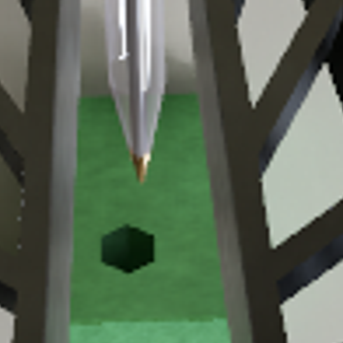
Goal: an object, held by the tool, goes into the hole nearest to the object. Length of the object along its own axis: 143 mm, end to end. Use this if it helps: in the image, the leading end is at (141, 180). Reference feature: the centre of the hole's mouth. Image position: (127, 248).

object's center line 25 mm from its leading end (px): (135, 40)
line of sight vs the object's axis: 41°
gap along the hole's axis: 15.7 mm
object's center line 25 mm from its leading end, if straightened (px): (135, 38)
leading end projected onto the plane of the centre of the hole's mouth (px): (144, 258)
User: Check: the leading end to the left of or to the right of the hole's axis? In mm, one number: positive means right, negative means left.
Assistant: 2.2
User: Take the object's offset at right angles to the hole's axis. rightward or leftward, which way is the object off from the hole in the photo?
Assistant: rightward
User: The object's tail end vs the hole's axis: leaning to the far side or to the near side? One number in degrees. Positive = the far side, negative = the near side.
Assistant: -1
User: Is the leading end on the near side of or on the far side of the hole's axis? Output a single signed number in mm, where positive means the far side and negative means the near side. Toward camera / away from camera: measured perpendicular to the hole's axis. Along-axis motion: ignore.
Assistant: -1.8
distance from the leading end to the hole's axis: 2.8 mm
